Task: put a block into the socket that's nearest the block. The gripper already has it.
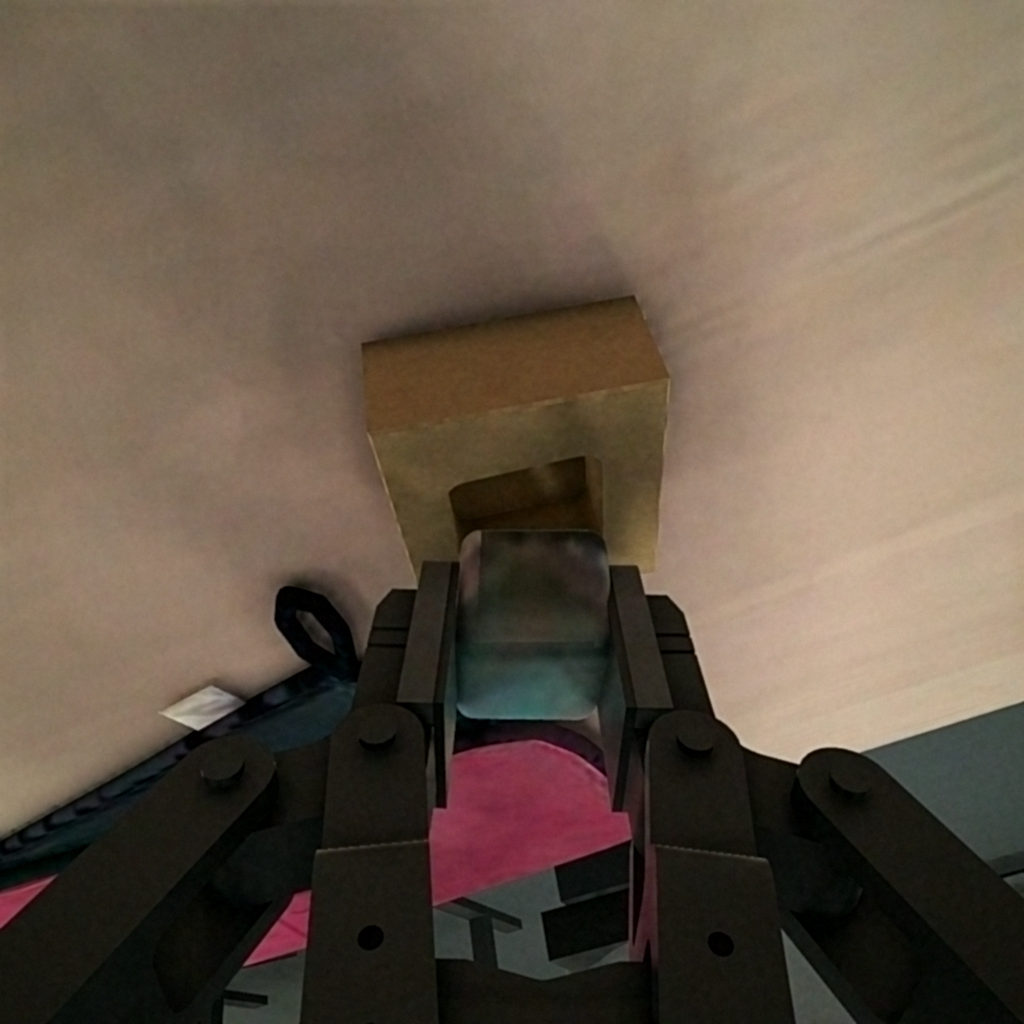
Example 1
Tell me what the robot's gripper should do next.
Swing the block's tail end 10° right, pivoting on its leading end. Twist it 8° counterclockwise, as seen from its tail end. Move the block 0.0015 m right and 0.0076 m toward the camera. Then push it straight in.

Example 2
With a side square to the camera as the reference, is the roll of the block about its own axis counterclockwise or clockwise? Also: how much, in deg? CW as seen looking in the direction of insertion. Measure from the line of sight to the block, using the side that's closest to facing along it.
4° clockwise
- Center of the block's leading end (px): (529, 566)
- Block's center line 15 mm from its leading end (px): (530, 635)
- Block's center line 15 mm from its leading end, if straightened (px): (544, 634)
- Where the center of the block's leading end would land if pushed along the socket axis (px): (525, 547)
